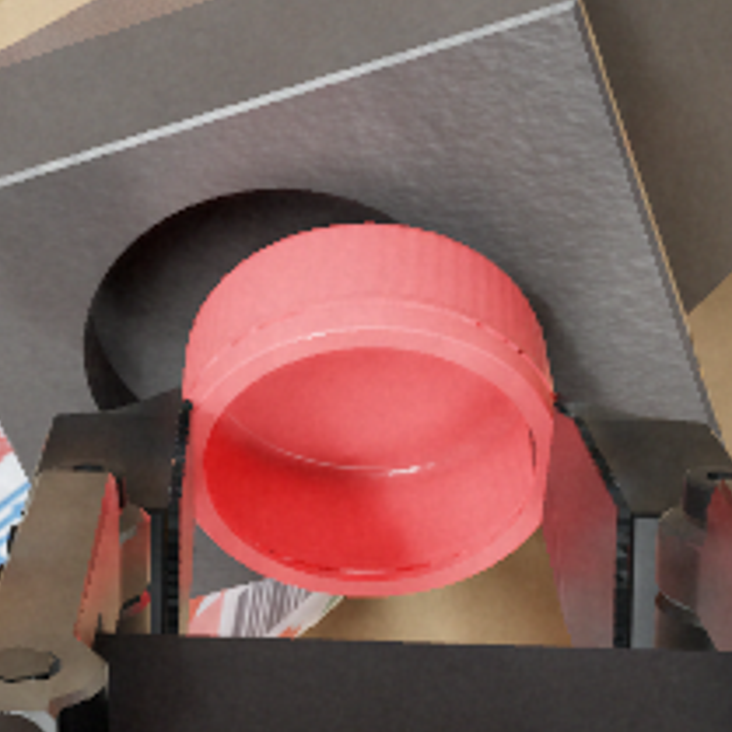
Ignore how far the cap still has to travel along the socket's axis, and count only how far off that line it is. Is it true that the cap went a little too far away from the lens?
No
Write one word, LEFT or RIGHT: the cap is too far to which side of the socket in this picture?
RIGHT
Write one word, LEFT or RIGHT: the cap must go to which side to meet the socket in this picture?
LEFT
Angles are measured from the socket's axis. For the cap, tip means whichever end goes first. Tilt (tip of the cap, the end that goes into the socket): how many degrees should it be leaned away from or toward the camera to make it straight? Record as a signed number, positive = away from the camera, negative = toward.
7°
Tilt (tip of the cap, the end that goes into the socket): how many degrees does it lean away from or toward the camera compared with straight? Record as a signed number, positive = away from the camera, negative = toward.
-7°
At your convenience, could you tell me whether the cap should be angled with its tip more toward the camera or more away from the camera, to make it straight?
Away
